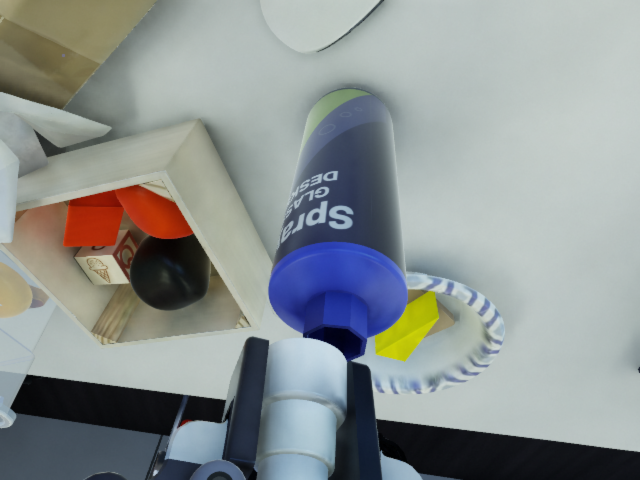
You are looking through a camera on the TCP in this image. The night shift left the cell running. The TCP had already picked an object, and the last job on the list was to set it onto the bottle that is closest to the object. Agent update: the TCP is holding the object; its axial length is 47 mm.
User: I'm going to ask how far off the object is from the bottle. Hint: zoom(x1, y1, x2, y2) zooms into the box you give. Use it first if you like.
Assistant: zoom(180, 200, 460, 480)
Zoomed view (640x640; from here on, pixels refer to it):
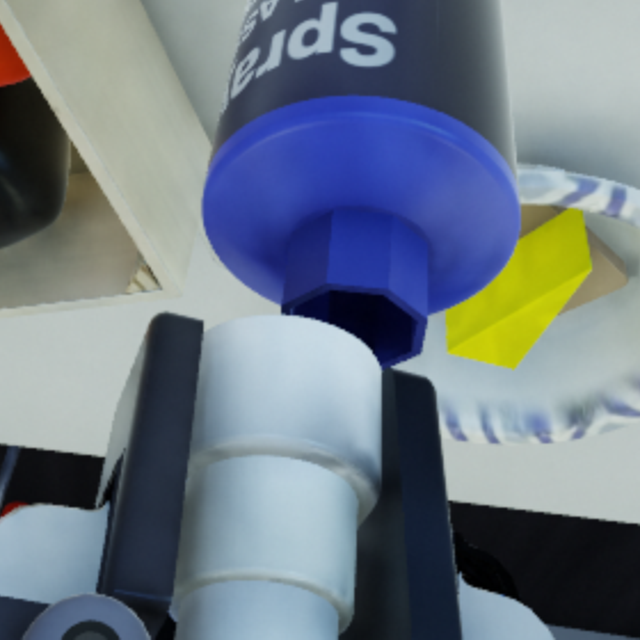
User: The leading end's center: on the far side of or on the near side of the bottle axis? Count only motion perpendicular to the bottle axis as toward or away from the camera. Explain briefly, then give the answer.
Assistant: Leading end at (280, 374), bottle at (352, 331)
Gap along the axis ≈ 9.6 mm
Pushed straight on, it lands at (288, 316)
Its miss has a component of 8.4 px to the near side
Scale that way ≈ 4.17 px/mm
Offset = 8.4 / 4.17 = 2.0 mm
Final answer: Near side
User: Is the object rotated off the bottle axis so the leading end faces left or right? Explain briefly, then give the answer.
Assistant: Leading end at (280, 374)
30 mm back along its center line: (261, 606)
If it were straight, that would be at (251, 606)
The difference has a component of 10.4 px right
At about 8.9 px/mm, that's 10.4 / 8.9 = 1.2 mm
Its rear end leans asin(1.2 / 30) = 2° that way, so its leading end points left
Final answer: Left
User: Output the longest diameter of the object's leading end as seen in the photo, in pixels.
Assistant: 202
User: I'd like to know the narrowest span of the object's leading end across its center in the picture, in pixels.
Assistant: 115
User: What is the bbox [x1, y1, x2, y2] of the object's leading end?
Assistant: [180, 312, 381, 428]
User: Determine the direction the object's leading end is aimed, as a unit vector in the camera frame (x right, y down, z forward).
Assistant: [0.04, -0.65, 0.76]
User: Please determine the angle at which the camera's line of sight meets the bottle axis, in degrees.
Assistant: 55
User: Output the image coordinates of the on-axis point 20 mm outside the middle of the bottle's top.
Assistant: (344, 461)
